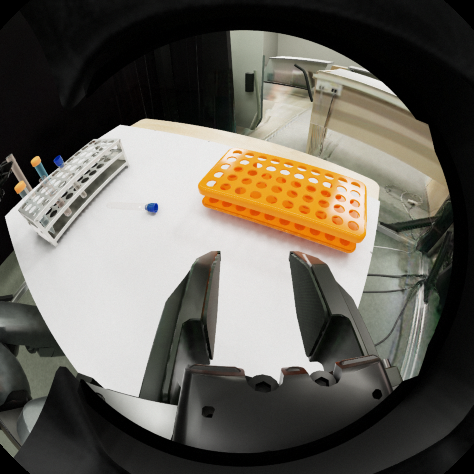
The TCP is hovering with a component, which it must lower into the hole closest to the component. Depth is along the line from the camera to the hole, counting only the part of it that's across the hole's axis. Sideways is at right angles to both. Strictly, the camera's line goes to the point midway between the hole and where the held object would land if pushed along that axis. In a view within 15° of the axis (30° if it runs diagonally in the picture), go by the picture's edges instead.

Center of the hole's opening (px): (36, 198)
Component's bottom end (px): (34, 198)
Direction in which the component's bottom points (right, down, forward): [0.02, 0.63, 0.78]
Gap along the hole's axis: 2.4 mm
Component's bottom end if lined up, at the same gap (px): (35, 197)
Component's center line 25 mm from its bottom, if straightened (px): (27, 188)
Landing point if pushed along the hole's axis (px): (34, 198)

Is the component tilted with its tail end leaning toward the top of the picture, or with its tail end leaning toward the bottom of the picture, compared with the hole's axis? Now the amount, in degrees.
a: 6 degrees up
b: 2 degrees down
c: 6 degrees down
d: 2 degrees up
d

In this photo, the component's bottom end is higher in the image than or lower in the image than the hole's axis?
Lower

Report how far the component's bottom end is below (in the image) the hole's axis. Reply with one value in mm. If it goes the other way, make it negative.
3.3

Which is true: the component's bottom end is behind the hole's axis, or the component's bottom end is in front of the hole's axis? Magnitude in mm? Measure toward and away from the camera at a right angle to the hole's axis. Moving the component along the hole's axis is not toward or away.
Unclear from this view: probably between 11.0 mm in front and 13.0 mm behind. I'd look again from closer, or from another side.
